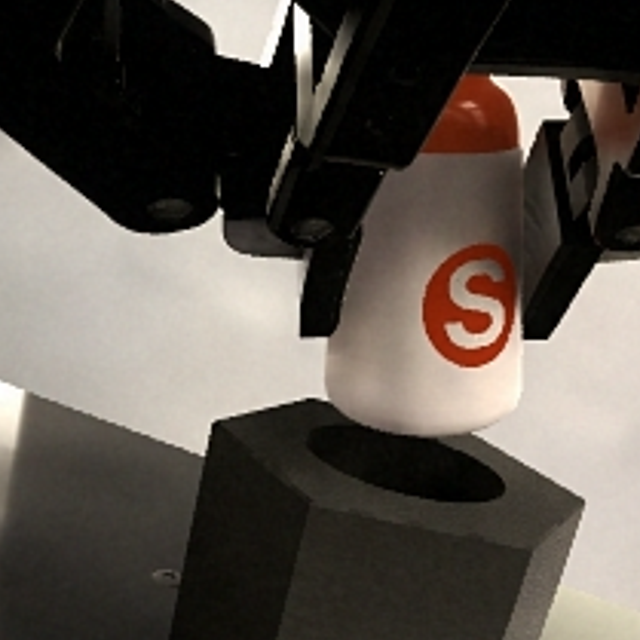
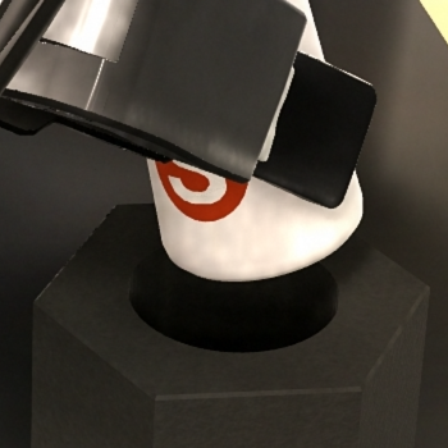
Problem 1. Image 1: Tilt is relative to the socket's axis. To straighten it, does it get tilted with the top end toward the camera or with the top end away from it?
Top away
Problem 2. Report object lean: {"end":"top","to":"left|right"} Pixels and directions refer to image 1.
{"end":"top","to":"left"}
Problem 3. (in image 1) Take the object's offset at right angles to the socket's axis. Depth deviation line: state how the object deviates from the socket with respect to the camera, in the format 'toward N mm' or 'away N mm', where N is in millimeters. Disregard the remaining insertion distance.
away 5.7 mm
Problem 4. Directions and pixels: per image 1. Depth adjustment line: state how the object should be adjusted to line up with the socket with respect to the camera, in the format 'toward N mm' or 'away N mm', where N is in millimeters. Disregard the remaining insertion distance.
toward 5.7 mm
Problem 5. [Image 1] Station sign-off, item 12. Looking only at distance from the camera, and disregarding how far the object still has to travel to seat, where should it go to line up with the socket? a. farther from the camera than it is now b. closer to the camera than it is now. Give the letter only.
b
